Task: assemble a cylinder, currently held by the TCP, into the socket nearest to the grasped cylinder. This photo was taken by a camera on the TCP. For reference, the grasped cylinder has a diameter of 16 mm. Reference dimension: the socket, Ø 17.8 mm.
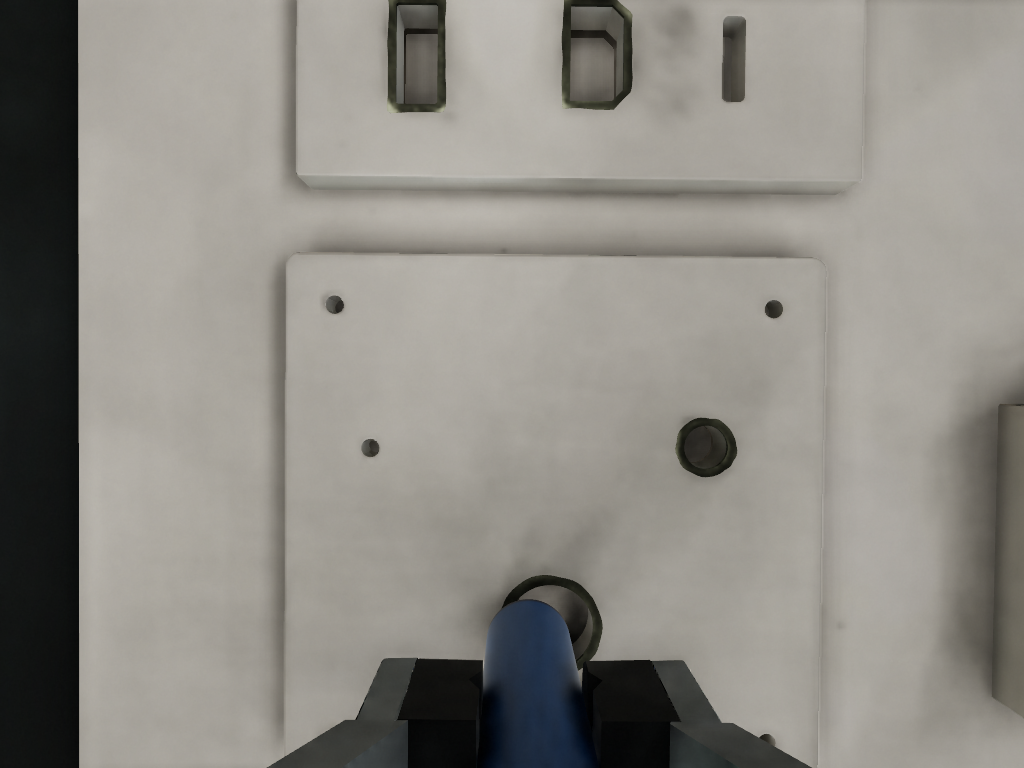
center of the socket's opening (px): x=550, y=628
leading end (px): x=528, y=639
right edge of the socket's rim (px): x=593, y=623
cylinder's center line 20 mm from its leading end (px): x=532, y=698
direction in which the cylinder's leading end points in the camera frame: [0.00, -0.01, 1.00]
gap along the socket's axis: 7.9 mm
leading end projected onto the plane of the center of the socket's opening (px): x=526, y=621
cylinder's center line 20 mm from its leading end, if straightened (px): x=532, y=699
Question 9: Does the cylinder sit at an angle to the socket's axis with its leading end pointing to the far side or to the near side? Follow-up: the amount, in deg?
1° to the far side
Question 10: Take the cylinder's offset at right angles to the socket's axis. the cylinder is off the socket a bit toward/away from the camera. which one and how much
toward, 1.9 mm
